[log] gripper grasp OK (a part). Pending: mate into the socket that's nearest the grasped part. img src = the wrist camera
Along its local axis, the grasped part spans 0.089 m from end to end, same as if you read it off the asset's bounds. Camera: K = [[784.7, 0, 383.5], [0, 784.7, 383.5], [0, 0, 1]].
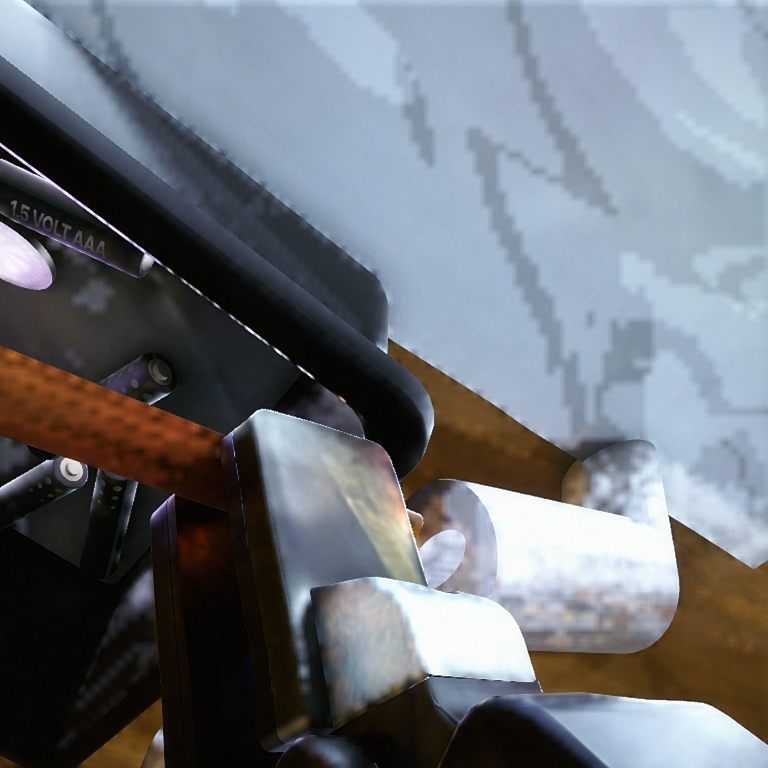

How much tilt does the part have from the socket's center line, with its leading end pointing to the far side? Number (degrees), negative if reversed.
-2
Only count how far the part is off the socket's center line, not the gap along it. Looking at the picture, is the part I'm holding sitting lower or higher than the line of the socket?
higher
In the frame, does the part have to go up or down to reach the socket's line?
It has to go down in the frame.
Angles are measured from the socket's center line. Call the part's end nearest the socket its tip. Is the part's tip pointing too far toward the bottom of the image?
Yes
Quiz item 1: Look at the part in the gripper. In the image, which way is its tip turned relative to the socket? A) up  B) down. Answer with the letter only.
B
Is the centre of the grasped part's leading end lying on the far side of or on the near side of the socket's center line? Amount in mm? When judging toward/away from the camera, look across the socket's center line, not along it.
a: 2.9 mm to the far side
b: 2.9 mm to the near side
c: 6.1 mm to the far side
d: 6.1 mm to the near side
b
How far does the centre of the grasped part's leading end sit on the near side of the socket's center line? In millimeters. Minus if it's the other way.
2.9
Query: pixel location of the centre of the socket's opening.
(436, 560)
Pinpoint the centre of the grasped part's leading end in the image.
(400, 538)
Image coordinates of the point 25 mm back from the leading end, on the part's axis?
(259, 487)
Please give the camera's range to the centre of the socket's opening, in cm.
12.8 cm
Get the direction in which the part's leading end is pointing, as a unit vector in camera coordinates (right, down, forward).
[0.75, 0.38, 0.54]
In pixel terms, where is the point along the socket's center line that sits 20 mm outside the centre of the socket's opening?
(336, 547)
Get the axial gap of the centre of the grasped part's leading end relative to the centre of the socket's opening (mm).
10.7 mm
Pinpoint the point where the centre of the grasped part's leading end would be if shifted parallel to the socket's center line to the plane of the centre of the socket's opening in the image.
(450, 546)
